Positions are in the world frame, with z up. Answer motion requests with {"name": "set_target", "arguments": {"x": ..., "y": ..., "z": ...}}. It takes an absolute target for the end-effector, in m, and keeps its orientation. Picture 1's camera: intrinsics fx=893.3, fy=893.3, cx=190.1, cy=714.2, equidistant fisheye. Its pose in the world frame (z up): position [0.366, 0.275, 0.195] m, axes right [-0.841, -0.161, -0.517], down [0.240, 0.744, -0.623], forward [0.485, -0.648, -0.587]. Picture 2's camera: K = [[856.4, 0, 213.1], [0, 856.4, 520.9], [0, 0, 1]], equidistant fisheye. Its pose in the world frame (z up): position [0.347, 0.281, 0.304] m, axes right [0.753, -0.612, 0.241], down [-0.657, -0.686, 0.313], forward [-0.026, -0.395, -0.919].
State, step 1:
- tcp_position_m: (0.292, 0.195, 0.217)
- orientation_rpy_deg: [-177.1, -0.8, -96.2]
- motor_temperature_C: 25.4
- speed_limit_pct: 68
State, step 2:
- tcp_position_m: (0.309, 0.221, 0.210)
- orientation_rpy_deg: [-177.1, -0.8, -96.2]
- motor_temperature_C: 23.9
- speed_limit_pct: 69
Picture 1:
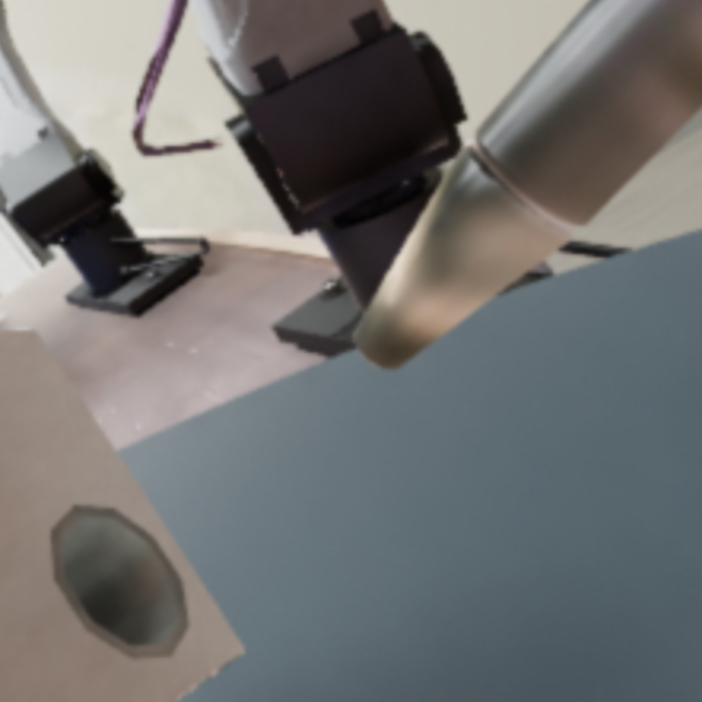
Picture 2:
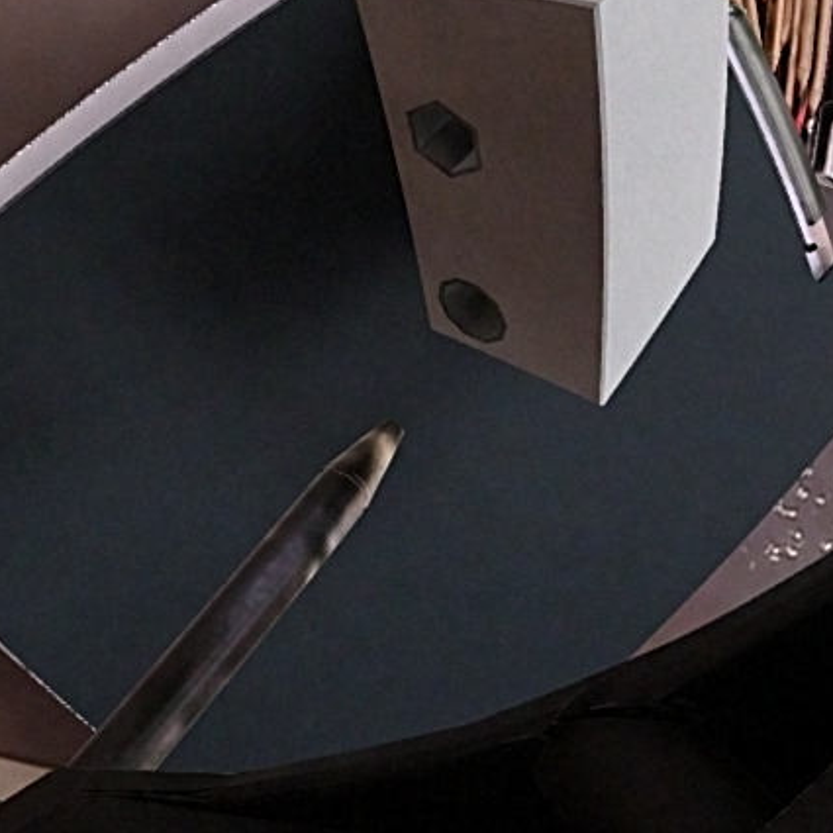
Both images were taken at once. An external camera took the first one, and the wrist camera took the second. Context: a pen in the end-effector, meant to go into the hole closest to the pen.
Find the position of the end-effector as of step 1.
(0.292, 0.195, 0.217)
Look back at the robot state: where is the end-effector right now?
(0.309, 0.221, 0.210)
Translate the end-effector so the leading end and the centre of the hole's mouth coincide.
{"name": "set_target", "arguments": {"x": 0.338, "y": 0.224, "z": 0.201}}
